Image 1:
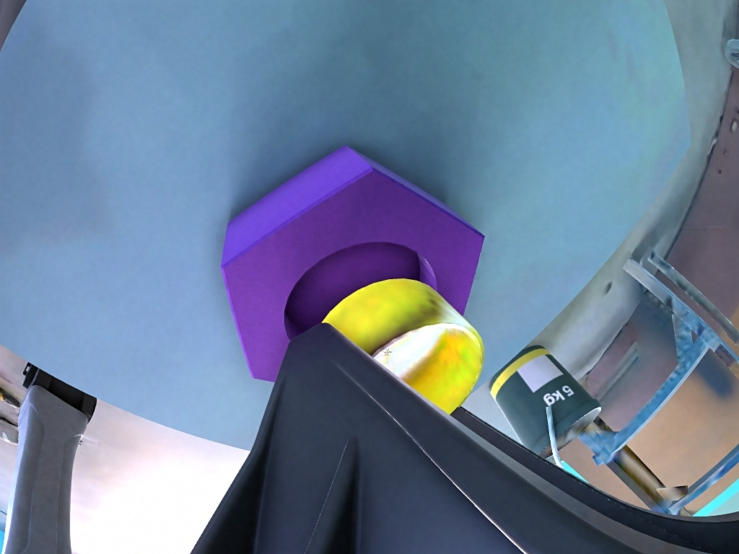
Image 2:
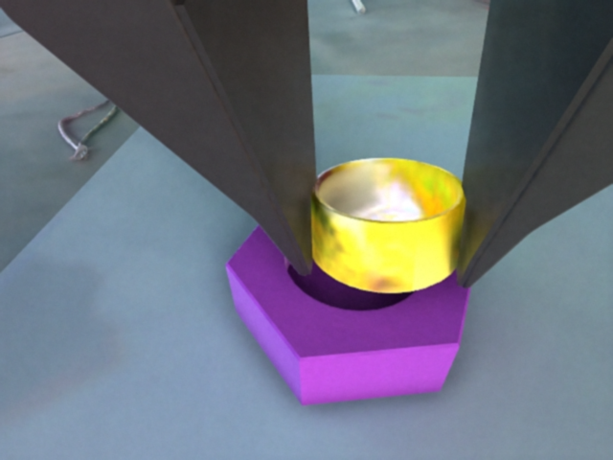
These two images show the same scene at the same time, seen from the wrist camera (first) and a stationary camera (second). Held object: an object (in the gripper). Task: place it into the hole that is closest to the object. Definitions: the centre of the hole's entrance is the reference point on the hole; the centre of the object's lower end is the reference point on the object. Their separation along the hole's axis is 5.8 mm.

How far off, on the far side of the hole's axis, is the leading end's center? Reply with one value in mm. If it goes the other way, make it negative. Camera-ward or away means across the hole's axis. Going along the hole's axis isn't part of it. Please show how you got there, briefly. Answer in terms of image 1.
Image 1: leading end at (382, 346), hole at (364, 313)
Image 2: leading end at (382, 247), hole at (354, 252)
Let g be the gap along the axis, d the offset away from image 1's camera, and s the offset to the right in image 1
s ≈ 0.6 mm
In image 1 it looks 9.6 mm out along the axis: 0.7 g + 0.71 d = 9.6
In image 2 it looks 2.2 mm out along the axis: 0.71 g - 0.3 d + 0.64 s = 2.2
Solving: g = 5.8 mm, d = 7.8 mm
Answer: 7.8
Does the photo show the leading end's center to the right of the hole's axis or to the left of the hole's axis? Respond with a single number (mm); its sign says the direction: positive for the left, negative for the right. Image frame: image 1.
-0.6
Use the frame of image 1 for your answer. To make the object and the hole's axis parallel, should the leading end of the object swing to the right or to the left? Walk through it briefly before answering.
Leading end at (382, 346)
10 mm back along its center line: (400, 370)
If it were straight, that would be at (396, 376)
The difference has a component of 5.5 px to the right
At about 4.32 px/mm, that's 5.5 / 4.32 = 1.3 mm
Its tail end leans asin(1.3 / 10) = 7° that way, so its leading end points to the left
Answer: Right
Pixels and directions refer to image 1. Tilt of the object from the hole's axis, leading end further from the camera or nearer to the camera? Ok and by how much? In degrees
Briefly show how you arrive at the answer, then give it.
If it were straight, the object would be seen about 51° from end-on
It's seen about 44° from end-on
Its tail end leans 51 - 44 = 7° nearer to the camera, so its leading end points further from the camera
Answer: Further, 7 degrees
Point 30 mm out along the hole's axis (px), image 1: (411, 412)
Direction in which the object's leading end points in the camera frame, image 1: [-0.38, -0.40, 0.83]
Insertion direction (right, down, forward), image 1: [-0.30, -0.55, 0.78]
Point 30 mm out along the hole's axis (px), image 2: (362, 161)
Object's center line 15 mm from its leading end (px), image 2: (385, 196)
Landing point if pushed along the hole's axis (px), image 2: (380, 262)
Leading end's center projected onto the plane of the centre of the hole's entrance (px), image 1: (375, 330)
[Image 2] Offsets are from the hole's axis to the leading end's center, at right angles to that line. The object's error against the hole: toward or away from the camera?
Toward
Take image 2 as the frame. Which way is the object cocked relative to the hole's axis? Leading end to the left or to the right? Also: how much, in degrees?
Right, 4 degrees
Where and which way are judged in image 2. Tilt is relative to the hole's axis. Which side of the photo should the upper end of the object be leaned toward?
The right.
